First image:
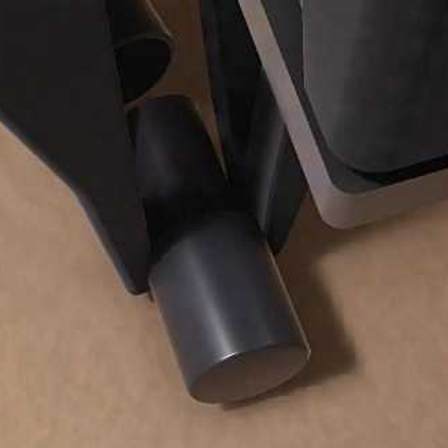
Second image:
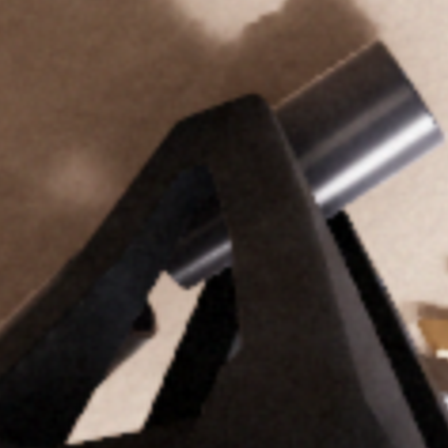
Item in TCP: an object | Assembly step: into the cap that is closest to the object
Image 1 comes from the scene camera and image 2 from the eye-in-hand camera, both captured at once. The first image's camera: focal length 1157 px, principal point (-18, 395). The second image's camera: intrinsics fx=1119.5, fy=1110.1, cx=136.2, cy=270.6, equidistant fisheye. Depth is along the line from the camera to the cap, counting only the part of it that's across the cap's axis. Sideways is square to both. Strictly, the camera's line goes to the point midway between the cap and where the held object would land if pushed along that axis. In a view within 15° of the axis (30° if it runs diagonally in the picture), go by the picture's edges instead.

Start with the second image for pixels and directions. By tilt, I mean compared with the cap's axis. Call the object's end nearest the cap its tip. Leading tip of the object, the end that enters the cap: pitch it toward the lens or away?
Away
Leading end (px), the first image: (155, 124)
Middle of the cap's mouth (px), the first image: (126, 75)
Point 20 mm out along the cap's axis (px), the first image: (185, 174)
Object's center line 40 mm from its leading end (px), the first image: (241, 353)
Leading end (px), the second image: (165, 251)
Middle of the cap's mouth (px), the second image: (117, 292)
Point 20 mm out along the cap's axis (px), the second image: (210, 206)
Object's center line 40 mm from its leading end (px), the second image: (393, 101)
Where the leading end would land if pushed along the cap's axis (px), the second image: (118, 294)
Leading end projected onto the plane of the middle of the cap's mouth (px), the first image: (125, 74)
